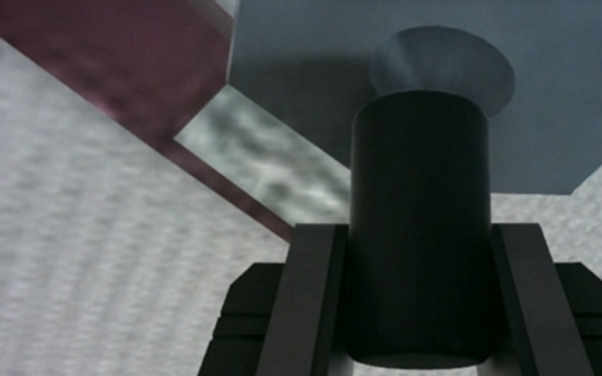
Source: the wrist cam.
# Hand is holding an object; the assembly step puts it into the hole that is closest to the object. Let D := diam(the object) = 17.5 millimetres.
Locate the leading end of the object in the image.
[420, 117]
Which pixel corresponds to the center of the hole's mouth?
[441, 80]
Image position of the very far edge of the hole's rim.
[431, 123]
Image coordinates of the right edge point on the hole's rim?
[513, 94]
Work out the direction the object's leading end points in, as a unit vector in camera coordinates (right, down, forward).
[0.02, -0.97, 0.26]
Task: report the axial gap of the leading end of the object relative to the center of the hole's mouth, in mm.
2
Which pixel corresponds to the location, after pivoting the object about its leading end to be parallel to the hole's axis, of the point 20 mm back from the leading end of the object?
[393, 253]
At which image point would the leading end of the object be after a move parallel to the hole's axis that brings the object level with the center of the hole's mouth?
[423, 102]
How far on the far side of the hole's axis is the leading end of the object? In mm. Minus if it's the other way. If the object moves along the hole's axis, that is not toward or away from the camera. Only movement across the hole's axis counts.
5
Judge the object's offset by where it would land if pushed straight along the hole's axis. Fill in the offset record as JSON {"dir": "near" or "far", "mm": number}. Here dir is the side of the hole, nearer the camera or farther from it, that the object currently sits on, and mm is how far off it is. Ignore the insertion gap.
{"dir": "far", "mm": 5}
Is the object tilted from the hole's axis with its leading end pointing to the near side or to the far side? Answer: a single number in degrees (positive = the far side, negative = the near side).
-10
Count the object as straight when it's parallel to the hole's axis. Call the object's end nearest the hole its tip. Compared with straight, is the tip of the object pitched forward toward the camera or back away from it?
The tip is pitched forward toward the camera.
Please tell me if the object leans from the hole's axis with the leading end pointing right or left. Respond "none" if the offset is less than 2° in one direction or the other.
left
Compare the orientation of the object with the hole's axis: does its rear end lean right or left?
right
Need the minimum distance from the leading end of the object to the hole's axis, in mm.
5
